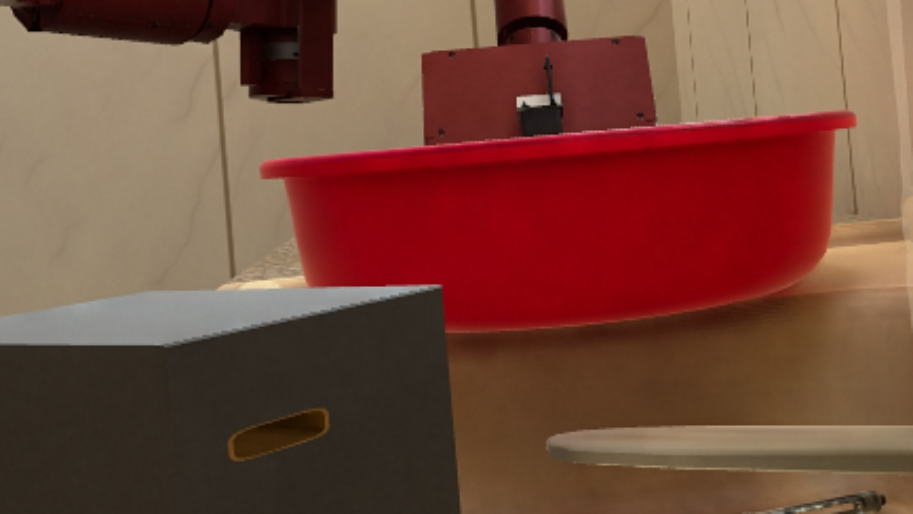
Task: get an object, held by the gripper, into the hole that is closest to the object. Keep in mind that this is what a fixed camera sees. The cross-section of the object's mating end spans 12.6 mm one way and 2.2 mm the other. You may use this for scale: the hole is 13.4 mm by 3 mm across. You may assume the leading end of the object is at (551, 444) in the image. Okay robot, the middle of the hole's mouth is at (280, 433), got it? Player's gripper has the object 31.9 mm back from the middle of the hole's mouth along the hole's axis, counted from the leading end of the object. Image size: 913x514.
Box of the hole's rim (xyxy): [232, 410, 325, 458]
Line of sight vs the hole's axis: 44 degrees
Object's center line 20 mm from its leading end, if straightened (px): (727, 452)
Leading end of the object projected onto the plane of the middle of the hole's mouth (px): (316, 432)

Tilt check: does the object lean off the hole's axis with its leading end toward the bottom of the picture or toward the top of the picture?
Down

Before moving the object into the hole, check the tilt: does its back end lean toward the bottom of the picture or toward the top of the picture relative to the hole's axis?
Up

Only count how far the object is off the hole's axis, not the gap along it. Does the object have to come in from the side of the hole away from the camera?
Yes

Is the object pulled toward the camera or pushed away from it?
pushed

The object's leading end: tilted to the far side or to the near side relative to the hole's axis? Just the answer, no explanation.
Near side

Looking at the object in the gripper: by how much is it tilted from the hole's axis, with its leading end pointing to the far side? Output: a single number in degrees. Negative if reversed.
-3
